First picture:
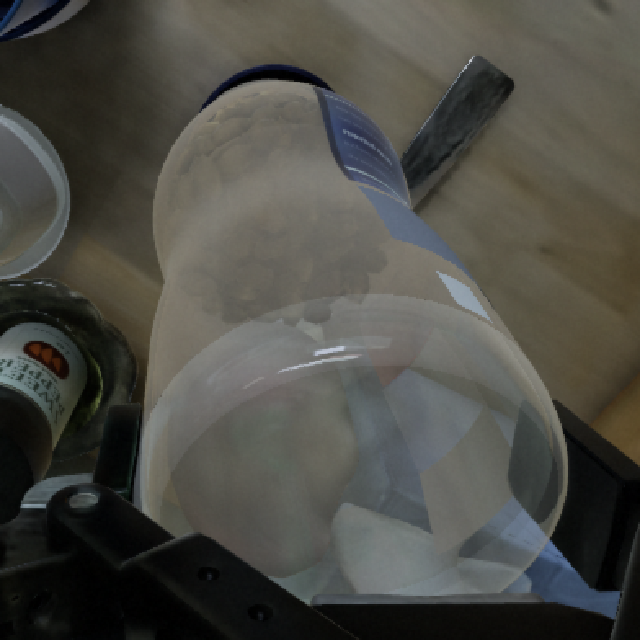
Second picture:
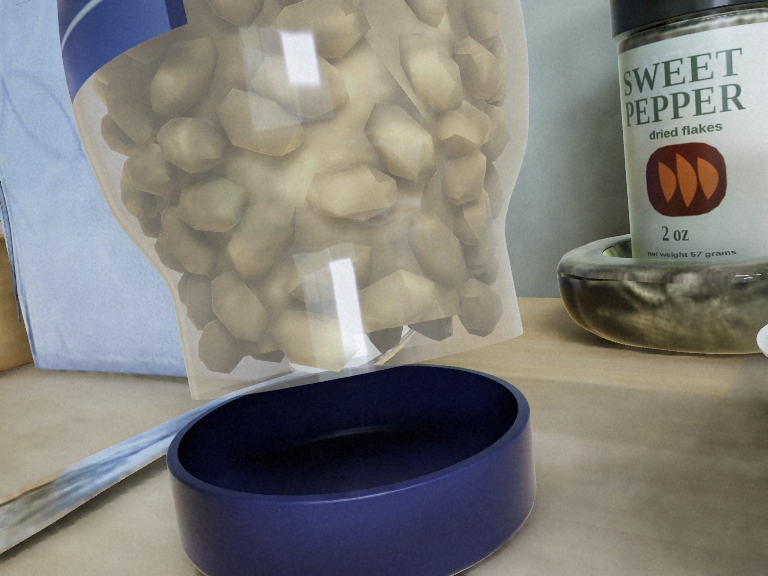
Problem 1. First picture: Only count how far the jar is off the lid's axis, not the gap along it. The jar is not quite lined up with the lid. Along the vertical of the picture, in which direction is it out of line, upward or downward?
Downward

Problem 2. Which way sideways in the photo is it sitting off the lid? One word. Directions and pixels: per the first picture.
left

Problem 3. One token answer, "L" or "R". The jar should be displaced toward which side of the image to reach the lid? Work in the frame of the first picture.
R

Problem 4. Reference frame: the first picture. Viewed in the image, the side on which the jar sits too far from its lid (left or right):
Left

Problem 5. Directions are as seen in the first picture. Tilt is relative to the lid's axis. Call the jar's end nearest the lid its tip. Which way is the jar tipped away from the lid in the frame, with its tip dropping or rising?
rising

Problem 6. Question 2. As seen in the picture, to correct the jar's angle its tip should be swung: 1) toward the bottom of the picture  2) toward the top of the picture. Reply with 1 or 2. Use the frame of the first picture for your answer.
1

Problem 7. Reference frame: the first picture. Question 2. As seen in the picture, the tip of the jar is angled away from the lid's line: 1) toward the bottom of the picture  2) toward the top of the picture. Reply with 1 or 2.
2

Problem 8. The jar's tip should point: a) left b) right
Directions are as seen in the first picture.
b

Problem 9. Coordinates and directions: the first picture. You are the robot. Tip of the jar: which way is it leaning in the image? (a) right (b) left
b

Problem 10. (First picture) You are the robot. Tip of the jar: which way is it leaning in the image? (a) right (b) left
b
